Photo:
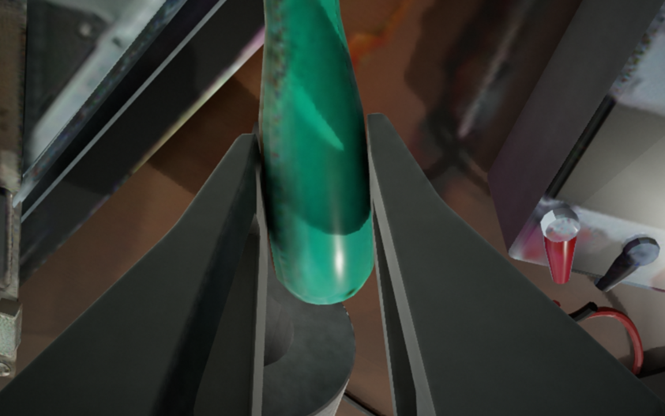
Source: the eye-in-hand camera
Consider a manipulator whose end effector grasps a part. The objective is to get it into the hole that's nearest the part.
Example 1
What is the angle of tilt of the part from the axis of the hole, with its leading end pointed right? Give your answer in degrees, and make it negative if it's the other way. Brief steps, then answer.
Leading end at (325, 282)
50 mm back along its center line: (307, 55)
If it were straight, that would be at (392, 71)
The difference has a component of 86.1 px left
At about 6.08 px/mm, that's 86.1 / 6.08 = 14.2 mm
Its rear end leans asin(14.2 / 50) = 16° that way, so its leading end points right
=> 16

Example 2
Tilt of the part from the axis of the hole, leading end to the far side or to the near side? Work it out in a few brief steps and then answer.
If it were straight, the part would be seen about 46° from end-on
It's seen about 49° from end-on
Its rear end leans 49 - 46 = 3° to the far side, so its leading end points to the near side
=> Near side
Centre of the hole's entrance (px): (242, 326)
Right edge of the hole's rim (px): (293, 339)
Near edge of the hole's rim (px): (229, 367)
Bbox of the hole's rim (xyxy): [189, 288, 294, 369]
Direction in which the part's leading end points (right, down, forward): [0.07, 0.81, 0.58]
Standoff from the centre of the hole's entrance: 18.9 mm
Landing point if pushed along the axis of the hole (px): (306, 340)
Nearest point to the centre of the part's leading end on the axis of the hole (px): (255, 267)
